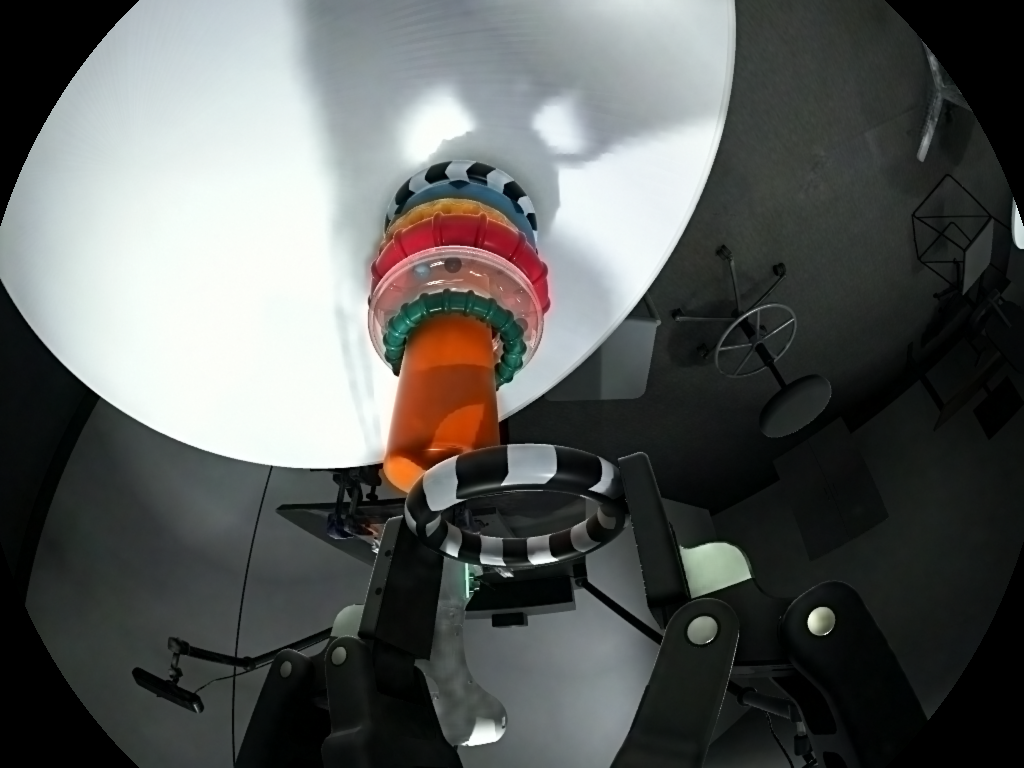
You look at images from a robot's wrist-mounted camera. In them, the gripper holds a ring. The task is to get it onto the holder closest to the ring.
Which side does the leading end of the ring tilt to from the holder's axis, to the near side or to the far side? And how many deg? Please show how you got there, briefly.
Leading end at [518, 502]
10 mm back along its center line: [520, 536]
If it were straight, that would be at [521, 537]
The difference has a component of 1.1 px to the near side
At about 1.21 px/mm, that's 1.1 / 1.21 = 0.9 mm
Its tail end leans asin(0.9 / 10) = 5° that way, so its leading end points to the far side
So: far side, 5 degrees
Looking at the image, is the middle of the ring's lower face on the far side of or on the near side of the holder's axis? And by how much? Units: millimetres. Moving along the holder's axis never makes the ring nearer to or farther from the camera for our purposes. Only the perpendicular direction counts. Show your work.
Leading end at [518, 502], holder at [442, 480]
Gap along the axis ≈ 16.6 mm
Pushed straight on, it lands at [513, 451]
Its miss has a component of 28.2 px to the near side
Scale that way ≈ 1.52 px/mm
Offset = 28.2 / 1.52 = 18.6 mm
So: near side, 18.6 mm
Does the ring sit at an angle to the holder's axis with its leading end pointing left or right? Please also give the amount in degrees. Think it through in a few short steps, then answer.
Leading end at [518, 502]
10 mm back along its center line: [520, 536]
If it were straight, that would be at [521, 537]
The difference has a component of 1.2 px left
At about 3.86 px/mm, that's 1.2 / 3.86 = 0.3 mm
Its tail end leans asin(0.3 / 10) = 2° that way, so its leading end points right
So: right, 2 degrees
